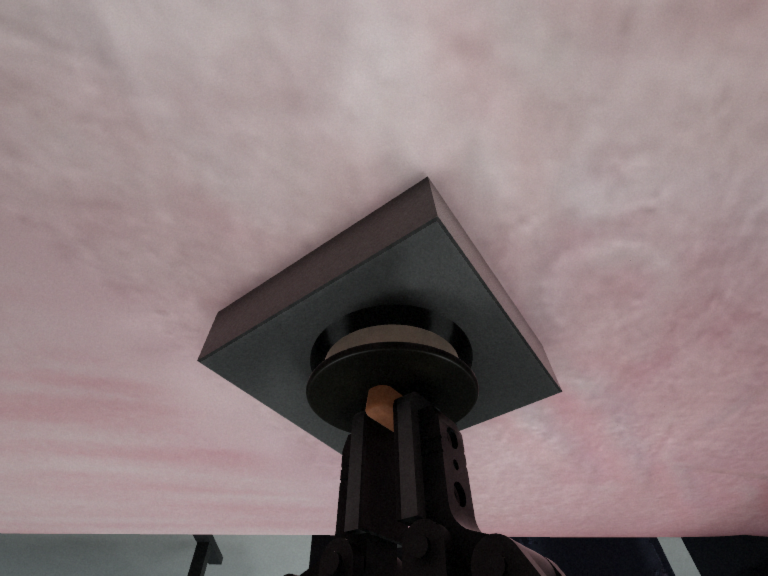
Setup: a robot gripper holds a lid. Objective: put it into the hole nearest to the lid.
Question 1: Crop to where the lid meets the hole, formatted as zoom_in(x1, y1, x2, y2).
zoom_in(230, 150, 550, 470)
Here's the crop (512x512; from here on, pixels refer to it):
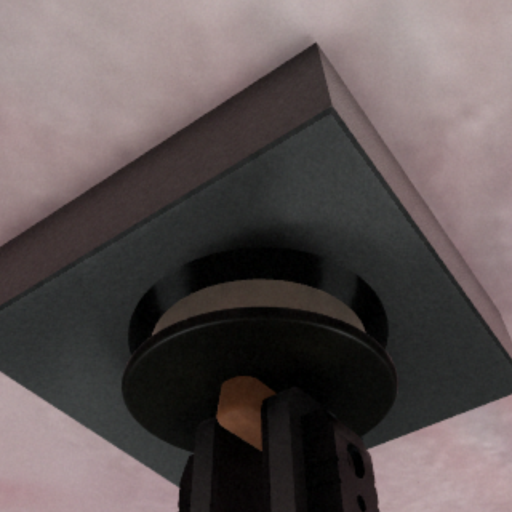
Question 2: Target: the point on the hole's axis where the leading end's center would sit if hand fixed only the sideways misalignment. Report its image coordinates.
(259,354)
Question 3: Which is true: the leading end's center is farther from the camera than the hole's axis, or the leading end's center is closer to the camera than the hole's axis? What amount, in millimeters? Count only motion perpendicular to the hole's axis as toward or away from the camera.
closer, 2.5 mm
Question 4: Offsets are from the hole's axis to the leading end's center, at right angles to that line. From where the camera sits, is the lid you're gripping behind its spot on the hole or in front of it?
In front
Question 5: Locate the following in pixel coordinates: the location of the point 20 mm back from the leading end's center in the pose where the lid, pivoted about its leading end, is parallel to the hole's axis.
(262,423)
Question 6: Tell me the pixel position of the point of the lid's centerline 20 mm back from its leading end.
(260,427)
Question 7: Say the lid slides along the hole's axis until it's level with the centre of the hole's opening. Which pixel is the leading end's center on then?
(258,336)
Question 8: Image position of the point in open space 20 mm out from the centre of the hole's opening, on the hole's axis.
(262,417)
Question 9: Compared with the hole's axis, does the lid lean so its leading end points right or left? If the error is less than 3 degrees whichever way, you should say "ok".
ok
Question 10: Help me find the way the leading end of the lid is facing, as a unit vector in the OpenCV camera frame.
[0.00, -0.70, 0.71]
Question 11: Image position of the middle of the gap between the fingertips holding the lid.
(272,453)
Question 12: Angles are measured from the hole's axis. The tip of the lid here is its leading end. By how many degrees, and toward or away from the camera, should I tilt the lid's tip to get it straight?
5 degrees, away from the camera.
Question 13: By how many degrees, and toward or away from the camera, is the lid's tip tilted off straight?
5 degrees, toward the camera.
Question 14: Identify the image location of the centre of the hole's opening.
(258,343)
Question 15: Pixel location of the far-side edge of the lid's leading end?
(261,402)
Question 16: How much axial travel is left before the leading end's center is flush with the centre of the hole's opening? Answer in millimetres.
3.0 mm
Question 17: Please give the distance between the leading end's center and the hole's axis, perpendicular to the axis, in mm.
2.5 mm
